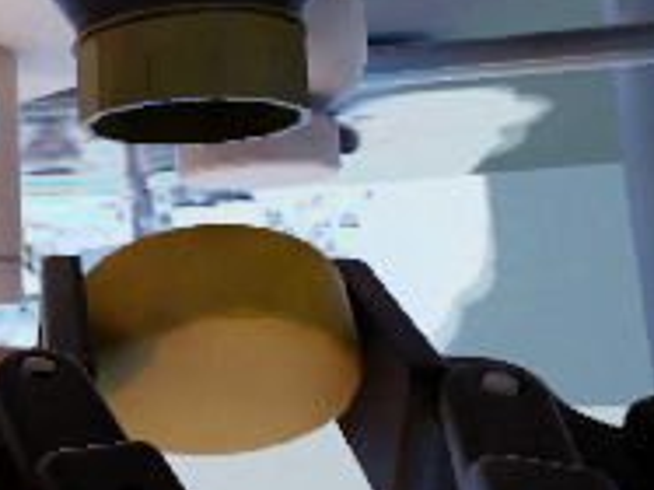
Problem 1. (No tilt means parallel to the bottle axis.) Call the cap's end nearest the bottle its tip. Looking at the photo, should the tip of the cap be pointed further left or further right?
It should be pointed further right.
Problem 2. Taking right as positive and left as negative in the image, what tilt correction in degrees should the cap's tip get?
3.7°
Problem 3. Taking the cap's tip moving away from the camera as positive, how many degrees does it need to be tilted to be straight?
-31.4°
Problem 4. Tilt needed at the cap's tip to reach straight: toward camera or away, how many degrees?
Toward, 31.4°
